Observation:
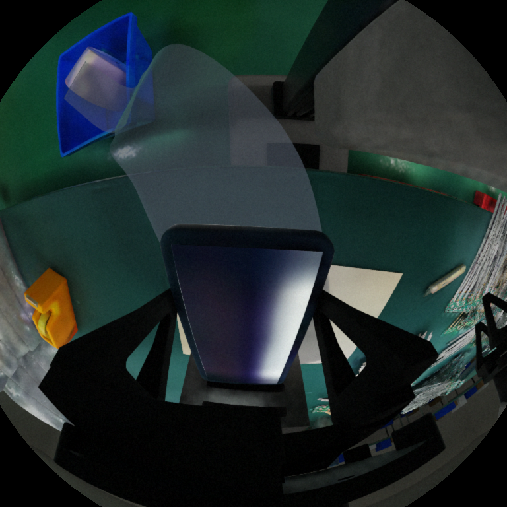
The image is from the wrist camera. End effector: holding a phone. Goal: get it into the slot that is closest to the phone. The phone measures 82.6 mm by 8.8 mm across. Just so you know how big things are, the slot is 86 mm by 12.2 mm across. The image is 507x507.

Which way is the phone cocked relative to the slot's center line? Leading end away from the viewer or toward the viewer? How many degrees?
6° away
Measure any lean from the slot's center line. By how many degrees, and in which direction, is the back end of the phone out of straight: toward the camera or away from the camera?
6°, toward the camera
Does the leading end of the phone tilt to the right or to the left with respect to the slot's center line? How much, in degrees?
6° right
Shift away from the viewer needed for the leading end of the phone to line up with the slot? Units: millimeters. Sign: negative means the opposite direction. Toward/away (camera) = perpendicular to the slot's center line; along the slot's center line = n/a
1.4
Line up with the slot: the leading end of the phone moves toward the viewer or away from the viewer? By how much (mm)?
1.4 mm away
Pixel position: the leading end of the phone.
(242, 381)
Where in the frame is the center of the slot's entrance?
(245, 385)
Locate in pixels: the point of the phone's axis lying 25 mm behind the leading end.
(242, 371)
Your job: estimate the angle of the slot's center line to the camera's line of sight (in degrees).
25
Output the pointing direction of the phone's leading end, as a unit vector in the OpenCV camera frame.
[-0.05, 0.84, 0.55]
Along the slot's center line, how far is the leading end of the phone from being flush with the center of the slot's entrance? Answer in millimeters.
Hard to tell from this far: roughly 0 to 22 mm. A closer look would help.
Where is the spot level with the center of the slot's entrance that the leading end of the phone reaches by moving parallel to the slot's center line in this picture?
(241, 385)
